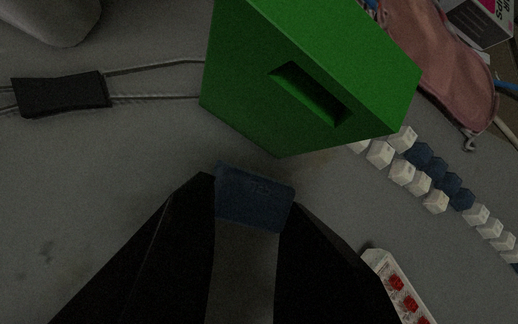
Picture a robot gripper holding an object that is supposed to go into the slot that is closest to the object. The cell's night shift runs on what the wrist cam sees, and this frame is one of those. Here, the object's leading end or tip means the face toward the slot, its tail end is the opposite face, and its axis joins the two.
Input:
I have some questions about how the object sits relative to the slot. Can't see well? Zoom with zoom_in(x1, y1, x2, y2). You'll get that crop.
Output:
zoom_in(150, 10, 430, 290)
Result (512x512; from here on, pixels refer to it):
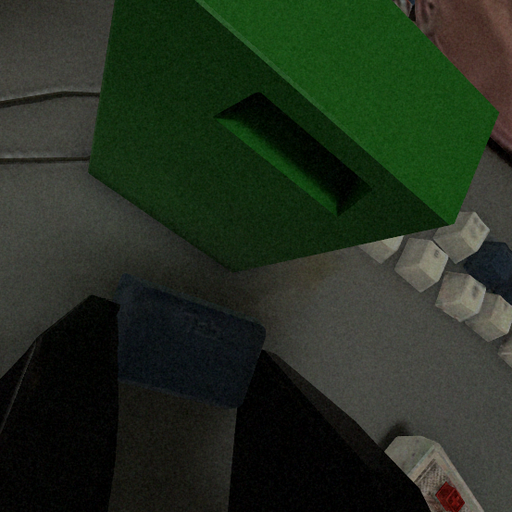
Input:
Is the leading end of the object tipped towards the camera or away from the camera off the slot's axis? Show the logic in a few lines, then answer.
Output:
If it were straight, the object would be seen about 79° from end-on
It's seen about 92° from end-on
Its tail end leans 92 - 79 = 13° away from the camera, so its leading end points towards the camera
Answer: Towards
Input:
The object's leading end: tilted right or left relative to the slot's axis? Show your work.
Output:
Leading end at [203, 300]
10 mm back along its center line: [183, 355]
If it were straight, that would be at [173, 352]
The difference has a component of 10.5 px right
At about 6.0 px/mm, that's 10.5 / 6.0 = 1.8 mm
Its tail end leans asin(1.8 / 10) = 10° that way, so its leading end points left
Answer: Left
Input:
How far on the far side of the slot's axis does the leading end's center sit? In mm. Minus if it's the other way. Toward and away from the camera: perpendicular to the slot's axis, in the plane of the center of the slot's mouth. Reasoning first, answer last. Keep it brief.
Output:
Leading end at [203, 300], slot at [296, 157]
Gap along the axis ≈ 28.7 mm
Pushed straight in, it lands at [277, 170]
Its miss has a component of 21.2 px away from the camera
Scale that way ≈ 3.35 px/mm
Offset = 21.2 / 3.35 = 6.3 mm
Answer: 6.3
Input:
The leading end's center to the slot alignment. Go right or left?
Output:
Right
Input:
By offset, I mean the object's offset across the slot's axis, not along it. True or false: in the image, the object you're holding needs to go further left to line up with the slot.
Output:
False
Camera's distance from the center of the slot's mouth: 7.0 cm
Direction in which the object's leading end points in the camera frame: [0.33, -0.94, 0.02]
